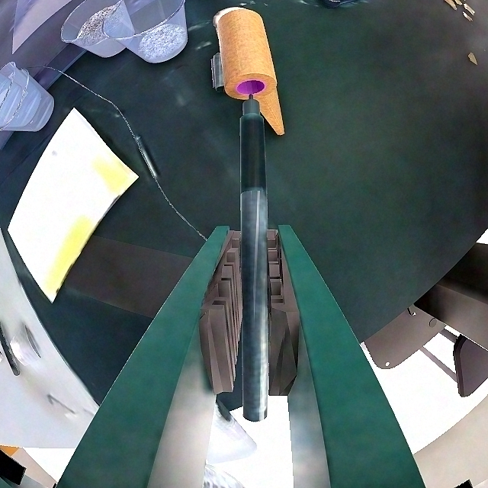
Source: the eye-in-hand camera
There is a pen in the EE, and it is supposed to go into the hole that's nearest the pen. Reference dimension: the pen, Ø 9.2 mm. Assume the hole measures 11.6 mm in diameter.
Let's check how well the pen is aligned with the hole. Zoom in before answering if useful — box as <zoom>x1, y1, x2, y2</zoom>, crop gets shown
<zoom>200, 50, 320, 170</zoom>
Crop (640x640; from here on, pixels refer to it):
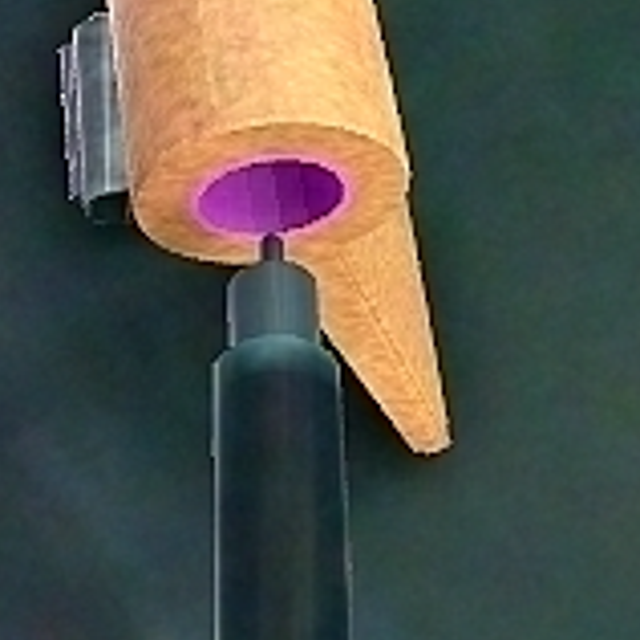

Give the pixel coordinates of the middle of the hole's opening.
(272, 198)

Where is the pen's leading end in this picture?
(271, 236)

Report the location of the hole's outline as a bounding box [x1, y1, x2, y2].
[199, 160, 345, 234]

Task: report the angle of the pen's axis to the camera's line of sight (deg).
48°

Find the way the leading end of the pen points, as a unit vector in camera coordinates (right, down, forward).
[-0.01, -0.99, 0.12]

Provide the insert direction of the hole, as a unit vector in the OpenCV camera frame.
[-0.12, -0.99, -0.08]

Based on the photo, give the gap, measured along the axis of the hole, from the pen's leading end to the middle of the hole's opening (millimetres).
3.6 mm

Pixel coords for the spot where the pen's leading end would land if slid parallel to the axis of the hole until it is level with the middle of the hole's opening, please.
(265, 199)

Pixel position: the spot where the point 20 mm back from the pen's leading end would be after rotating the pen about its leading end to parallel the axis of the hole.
(305, 463)

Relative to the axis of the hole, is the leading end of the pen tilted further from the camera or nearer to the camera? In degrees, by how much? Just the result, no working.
Further, 12°

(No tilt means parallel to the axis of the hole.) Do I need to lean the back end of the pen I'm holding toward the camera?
No.

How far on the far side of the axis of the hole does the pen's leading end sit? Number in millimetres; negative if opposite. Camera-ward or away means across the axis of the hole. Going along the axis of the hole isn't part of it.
-0.1

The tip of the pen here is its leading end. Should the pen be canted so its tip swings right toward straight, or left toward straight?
Left

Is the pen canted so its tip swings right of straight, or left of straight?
Right
